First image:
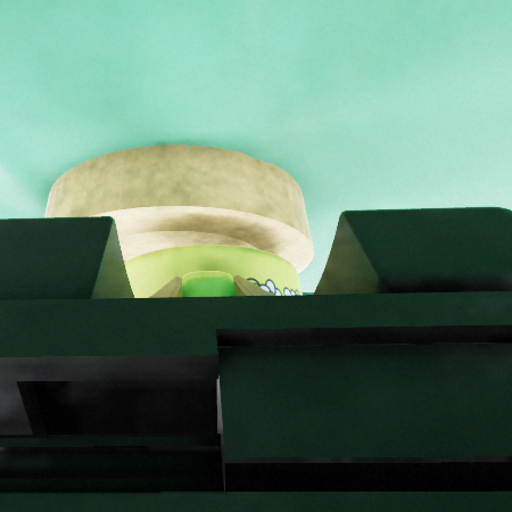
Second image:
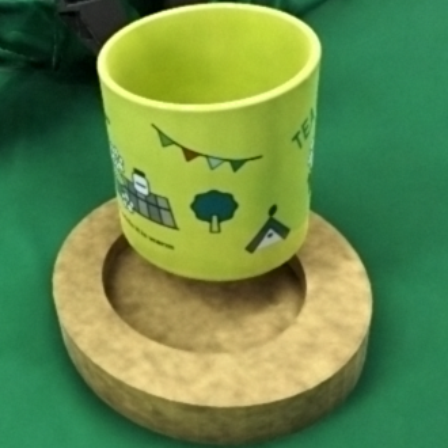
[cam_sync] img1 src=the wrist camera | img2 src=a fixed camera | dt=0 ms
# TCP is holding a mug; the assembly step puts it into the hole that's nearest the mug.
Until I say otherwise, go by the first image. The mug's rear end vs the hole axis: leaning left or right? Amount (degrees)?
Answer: 0°
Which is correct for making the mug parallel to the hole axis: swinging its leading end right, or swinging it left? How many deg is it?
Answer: 0°
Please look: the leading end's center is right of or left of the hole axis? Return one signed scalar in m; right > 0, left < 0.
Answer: 0.0137
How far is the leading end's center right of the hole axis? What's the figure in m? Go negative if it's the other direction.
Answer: 0.0137
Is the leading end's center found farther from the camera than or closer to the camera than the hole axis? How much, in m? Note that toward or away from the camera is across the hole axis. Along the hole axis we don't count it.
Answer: 0.0216 m closer
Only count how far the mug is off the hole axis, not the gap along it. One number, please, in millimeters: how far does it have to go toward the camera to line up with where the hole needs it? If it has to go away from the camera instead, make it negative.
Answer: -21.6 mm
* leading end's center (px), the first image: (204, 275)
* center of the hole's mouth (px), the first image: (175, 264)
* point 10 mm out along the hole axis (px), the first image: (175, 284)
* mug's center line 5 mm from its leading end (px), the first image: (204, 287)
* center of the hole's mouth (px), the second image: (198, 273)
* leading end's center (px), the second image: (209, 219)
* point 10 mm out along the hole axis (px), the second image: (197, 259)
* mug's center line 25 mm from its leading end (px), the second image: (207, 179)
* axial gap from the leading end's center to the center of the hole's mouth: 0.0121 m
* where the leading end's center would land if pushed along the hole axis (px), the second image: (210, 236)
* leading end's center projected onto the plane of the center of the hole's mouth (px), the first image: (203, 249)
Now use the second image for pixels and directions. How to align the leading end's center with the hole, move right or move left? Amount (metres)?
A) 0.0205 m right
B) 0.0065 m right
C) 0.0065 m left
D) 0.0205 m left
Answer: C
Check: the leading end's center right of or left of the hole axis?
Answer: right
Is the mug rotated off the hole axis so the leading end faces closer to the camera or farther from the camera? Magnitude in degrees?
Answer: 1° closer
